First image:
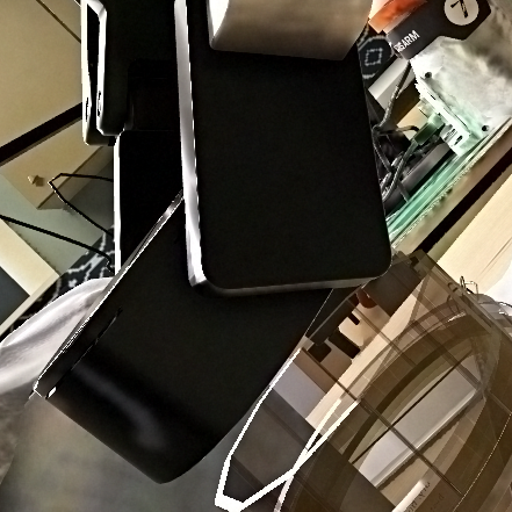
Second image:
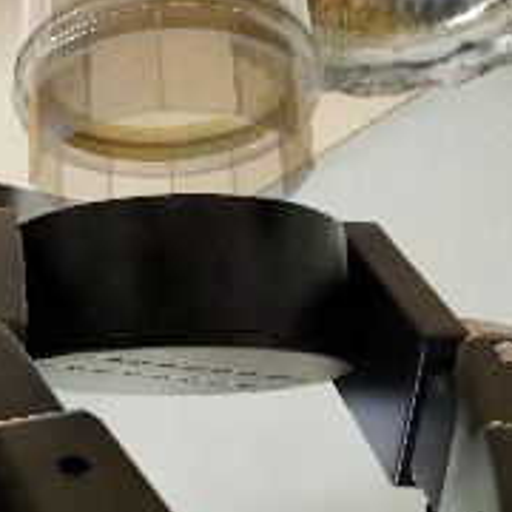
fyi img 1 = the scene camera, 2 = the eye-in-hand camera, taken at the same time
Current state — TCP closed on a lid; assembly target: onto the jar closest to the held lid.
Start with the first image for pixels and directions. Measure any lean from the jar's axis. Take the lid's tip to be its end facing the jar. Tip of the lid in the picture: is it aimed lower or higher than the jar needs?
higher

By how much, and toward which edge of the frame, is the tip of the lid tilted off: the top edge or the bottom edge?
6.8° toward the top edge

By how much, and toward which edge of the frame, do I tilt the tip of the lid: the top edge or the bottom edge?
6.8° toward the bottom edge

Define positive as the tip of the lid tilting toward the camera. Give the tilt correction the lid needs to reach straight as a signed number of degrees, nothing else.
3.7
